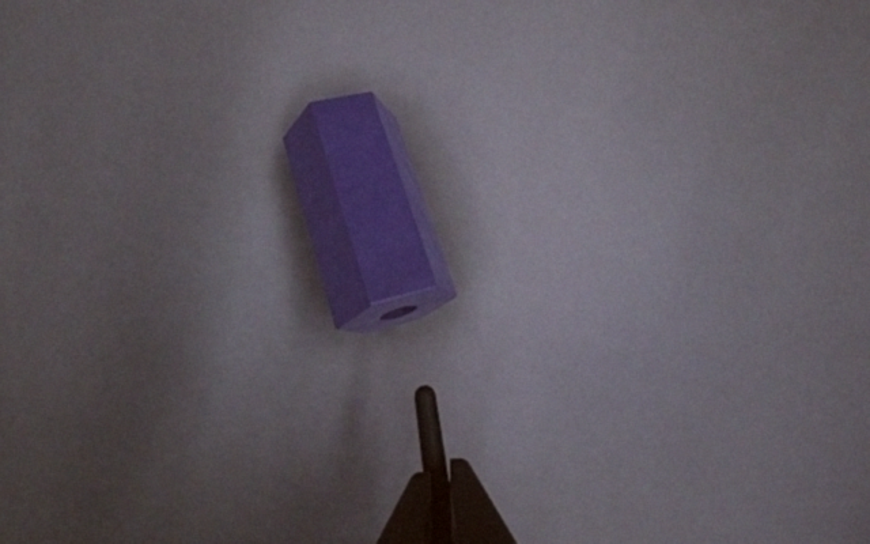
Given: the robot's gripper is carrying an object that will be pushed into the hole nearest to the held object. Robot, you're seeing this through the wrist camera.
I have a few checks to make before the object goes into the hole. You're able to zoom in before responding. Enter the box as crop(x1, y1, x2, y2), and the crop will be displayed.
crop(260, 244, 560, 544)
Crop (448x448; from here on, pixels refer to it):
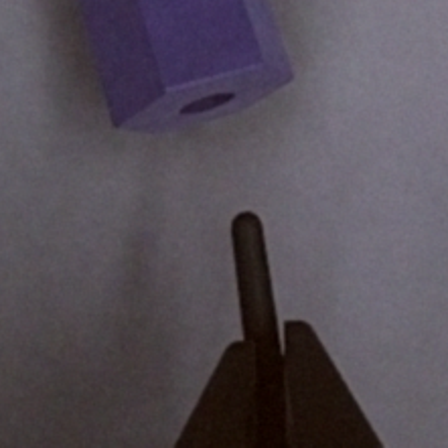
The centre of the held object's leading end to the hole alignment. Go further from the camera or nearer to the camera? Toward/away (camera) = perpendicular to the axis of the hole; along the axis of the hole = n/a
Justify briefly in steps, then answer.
Leading end at (244, 212), hole at (207, 103)
Gap along the axis ≈ 16.7 mm
Pushed straight in, it lands at (206, 90)
Its miss has a component of 12.9 px nearer to the camera
Scale that way ≈ 1.7 px/mm
Offset = 12.9 / 1.7 = 7.6 mm
So: Further
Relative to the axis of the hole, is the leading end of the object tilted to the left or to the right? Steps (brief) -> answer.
Leading end at (244, 212)
20 mm back along its center line: (265, 362)
If it were straight, that would be at (294, 372)
The difference has a component of 26.2 px to the left
At about 8.05 px/mm, that's 26.2 / 8.05 = 3.3 mm
Its back end leans asin(3.3 / 20) = 9° that way, so its leading end points to the right
So: Right
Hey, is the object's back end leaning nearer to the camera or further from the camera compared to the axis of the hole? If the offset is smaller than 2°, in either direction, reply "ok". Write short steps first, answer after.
If it were straight, the object would be seen about 85° from end-on
It's seen about 106° from end-on
Its back end leans 106 - 85 = 21° further from the camera, so its leading end points nearer to the camera
So: Further
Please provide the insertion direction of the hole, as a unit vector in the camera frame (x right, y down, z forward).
[-0.31, -0.91, 0.27]
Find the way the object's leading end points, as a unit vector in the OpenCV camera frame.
[-0.13, -0.99, -0.09]
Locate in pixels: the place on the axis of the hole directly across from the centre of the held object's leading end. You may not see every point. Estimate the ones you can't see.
(243, 218)
